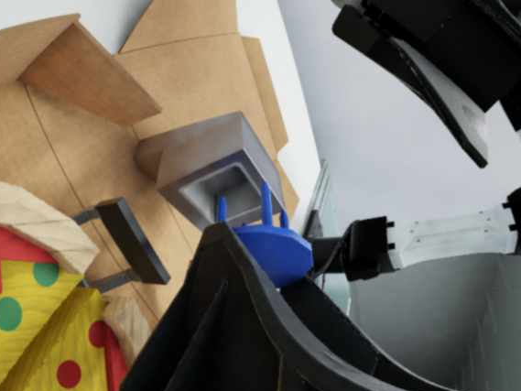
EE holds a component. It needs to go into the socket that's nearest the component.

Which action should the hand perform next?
Swing the component's tail end 3 degrees right, pivoting on its leading end. Shift the component 15 mm left and 2 mm toward the camera. Then push it straight in.
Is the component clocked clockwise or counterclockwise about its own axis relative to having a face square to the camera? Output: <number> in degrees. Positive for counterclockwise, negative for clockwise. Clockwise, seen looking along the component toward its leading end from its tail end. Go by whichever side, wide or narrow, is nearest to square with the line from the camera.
25
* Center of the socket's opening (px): x=225, y=196
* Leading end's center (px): x=253, y=204
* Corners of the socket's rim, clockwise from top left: x=181, y=190, x=237, y=164, x=266, y=203, x=215, y=223
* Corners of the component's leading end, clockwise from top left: x=218, y=197, x=266, y=179, x=286, y=211, x=242, y=225
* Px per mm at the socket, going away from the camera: 1.3
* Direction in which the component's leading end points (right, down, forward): [-0.06, -0.81, 0.59]
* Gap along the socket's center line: 5 mm
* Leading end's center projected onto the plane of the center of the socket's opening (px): x=252, y=197
